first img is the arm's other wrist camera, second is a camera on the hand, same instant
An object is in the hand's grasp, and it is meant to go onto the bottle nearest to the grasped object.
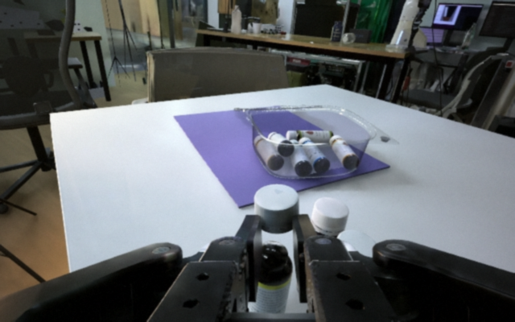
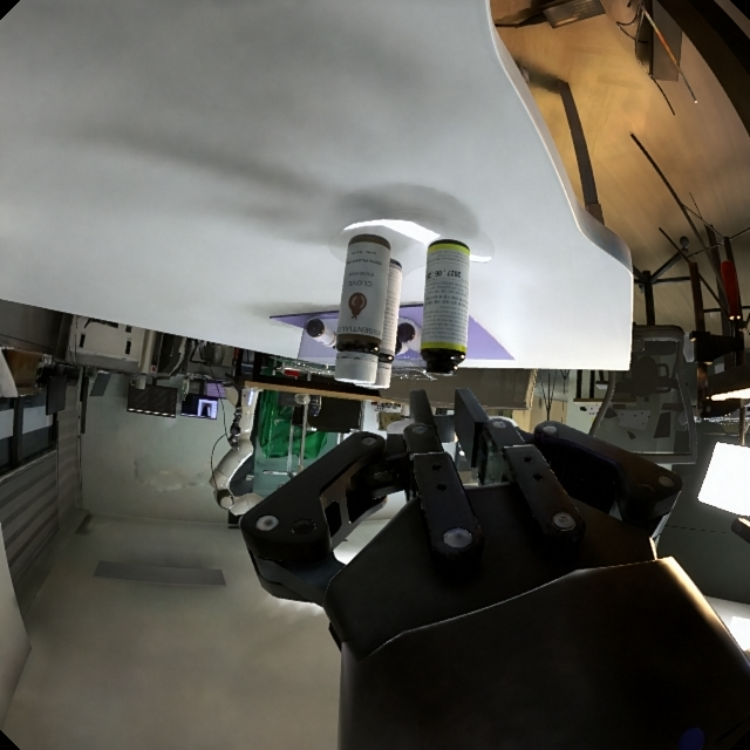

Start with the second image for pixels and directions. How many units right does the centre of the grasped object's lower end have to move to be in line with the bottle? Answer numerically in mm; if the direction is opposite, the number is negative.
0.4
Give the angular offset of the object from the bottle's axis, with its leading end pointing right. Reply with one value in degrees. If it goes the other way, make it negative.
-7.2
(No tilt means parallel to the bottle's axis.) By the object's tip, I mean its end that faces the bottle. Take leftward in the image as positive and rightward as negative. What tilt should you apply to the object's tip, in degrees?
-7.2°
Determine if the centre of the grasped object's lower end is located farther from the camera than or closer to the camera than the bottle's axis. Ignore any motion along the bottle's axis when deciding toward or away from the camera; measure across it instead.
farther
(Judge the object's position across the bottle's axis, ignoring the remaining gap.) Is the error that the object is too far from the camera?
Yes
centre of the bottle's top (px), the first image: (272, 252)
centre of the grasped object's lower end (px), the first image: (277, 218)
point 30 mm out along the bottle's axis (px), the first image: (278, 206)
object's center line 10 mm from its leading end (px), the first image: (276, 202)
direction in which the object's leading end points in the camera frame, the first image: [0.06, 0.88, 0.48]
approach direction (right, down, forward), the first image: [-0.07, 0.88, 0.47]
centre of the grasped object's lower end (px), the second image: (436, 415)
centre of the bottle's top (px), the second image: (441, 373)
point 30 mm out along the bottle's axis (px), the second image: (435, 433)
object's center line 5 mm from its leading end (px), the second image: (437, 424)
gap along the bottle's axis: 21.0 mm
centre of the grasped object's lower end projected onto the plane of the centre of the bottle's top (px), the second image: (440, 374)
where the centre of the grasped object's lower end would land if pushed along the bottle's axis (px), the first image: (273, 249)
